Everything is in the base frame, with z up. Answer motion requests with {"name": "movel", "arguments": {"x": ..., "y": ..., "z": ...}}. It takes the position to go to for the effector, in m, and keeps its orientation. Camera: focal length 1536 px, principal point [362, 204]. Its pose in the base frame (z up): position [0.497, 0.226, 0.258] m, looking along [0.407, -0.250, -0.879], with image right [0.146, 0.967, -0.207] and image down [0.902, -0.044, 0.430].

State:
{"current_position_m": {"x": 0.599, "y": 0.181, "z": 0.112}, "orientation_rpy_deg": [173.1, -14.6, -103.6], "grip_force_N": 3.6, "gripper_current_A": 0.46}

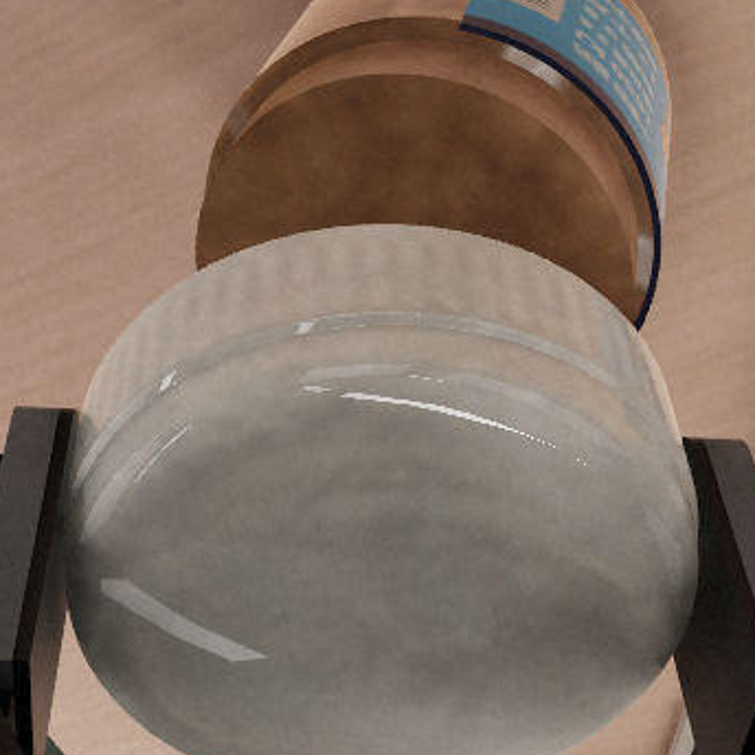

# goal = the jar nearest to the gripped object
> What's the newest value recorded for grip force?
3.6 N
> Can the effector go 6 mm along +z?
{"name": "movel", "arguments": {"x": 0.599, "y": 0.181, "z": 0.118}}
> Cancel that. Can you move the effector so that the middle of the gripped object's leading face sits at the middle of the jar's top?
{"name": "movel", "arguments": {"x": 0.595, "y": 0.178, "z": 0.074}}
